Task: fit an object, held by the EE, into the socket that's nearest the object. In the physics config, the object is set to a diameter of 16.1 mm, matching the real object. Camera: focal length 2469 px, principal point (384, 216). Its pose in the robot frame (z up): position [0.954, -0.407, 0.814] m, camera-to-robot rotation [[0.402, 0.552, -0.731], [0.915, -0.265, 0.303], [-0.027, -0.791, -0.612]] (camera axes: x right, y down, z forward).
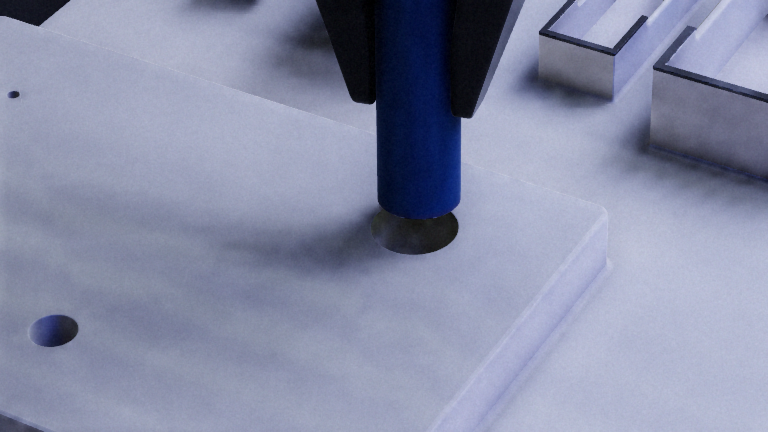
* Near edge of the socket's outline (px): (415, 254)
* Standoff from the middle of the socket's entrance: 4 mm
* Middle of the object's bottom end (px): (419, 199)
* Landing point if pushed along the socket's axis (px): (419, 217)
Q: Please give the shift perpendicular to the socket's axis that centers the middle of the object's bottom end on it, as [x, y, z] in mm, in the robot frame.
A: [2.3, -2.1, 0.0]
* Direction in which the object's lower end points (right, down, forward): [0.01, 0.85, 0.52]
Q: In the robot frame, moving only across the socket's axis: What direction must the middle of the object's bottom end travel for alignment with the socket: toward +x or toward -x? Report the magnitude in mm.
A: 2 mm +x
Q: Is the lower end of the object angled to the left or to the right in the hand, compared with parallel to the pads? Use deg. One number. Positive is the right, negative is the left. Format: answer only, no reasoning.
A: +1
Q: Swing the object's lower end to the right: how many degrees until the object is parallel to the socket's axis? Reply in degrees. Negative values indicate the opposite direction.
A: +1
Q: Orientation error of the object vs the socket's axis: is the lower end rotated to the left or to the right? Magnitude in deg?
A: 1° left
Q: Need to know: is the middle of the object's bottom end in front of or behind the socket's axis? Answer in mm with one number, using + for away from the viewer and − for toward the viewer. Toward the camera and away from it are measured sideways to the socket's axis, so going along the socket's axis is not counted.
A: +3
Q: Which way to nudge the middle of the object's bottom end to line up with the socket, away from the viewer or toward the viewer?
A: Toward
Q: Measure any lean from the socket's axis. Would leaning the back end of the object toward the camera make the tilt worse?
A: No
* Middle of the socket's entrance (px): (414, 226)
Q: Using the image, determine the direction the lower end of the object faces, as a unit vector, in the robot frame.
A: [0.09, -0.06, -0.99]
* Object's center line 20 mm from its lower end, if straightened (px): (417, 115)
